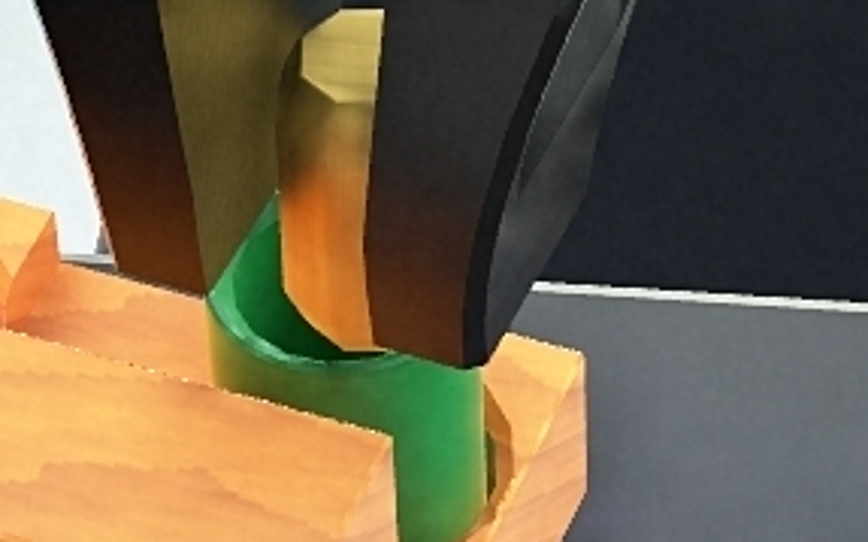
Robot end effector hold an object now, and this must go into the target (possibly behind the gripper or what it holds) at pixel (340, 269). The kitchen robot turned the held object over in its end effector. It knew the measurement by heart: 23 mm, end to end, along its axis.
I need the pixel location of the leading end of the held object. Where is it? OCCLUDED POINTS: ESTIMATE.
x=373, y=305
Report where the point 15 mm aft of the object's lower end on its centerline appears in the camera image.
x=367, y=145
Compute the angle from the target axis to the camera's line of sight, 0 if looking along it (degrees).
44
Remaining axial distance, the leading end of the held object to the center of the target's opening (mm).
3 mm
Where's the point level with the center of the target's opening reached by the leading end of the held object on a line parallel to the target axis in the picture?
x=374, y=332
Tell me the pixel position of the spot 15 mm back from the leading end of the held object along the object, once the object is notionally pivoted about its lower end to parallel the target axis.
x=364, y=139
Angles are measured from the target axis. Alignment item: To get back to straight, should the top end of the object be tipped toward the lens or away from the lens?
The top end should be tipped 2° away from the lens.
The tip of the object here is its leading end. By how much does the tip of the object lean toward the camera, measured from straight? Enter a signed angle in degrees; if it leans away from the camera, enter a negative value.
-2°
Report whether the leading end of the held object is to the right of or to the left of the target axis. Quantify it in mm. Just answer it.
2 mm right
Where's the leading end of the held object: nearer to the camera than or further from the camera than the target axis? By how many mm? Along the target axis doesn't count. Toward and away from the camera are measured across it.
6 mm nearer
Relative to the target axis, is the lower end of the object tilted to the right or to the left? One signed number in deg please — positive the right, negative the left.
-1
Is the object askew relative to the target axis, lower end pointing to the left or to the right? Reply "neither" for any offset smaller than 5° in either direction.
neither
